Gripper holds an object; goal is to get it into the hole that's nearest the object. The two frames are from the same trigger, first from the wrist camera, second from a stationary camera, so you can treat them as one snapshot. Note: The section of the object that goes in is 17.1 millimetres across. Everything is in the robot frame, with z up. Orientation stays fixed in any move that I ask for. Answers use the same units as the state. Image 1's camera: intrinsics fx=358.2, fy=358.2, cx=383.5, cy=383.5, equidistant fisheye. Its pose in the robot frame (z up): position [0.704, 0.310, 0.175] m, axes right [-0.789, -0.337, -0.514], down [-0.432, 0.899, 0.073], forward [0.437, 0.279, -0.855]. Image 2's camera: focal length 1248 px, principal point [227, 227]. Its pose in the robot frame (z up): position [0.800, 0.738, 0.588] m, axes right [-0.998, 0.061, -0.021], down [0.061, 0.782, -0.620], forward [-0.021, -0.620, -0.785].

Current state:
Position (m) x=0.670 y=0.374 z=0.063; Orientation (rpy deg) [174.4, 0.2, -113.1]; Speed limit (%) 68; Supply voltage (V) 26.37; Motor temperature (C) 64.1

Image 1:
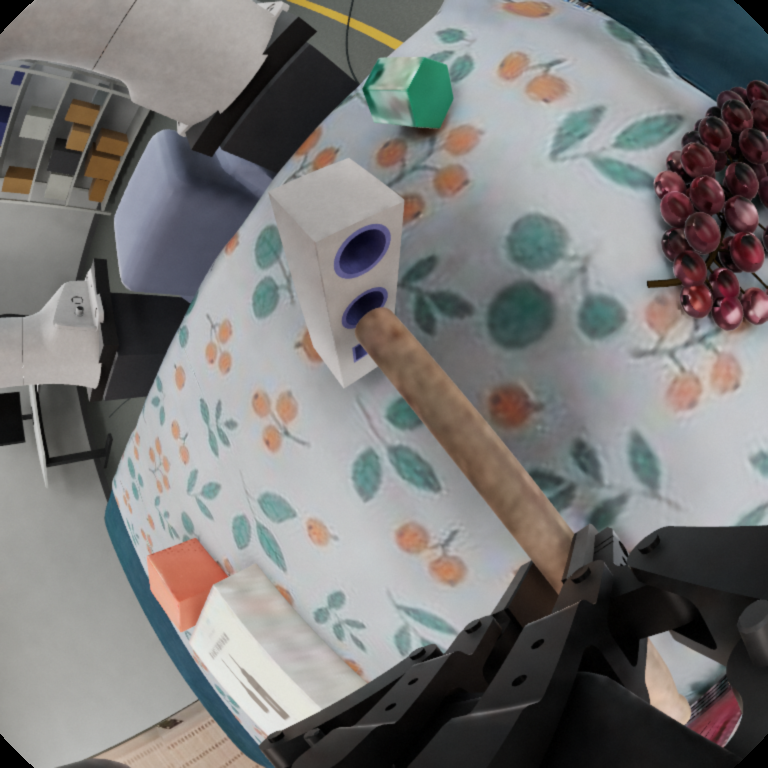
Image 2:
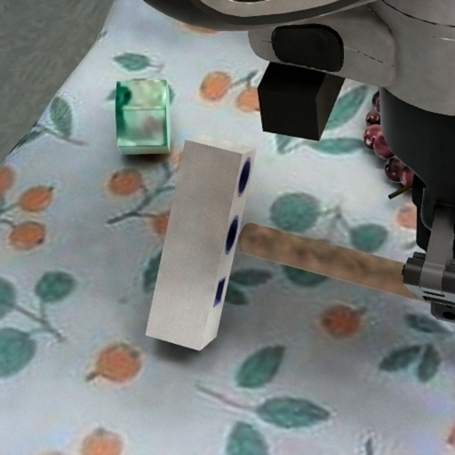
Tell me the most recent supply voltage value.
26.37 V
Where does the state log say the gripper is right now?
x=0.670 y=0.374 z=0.063
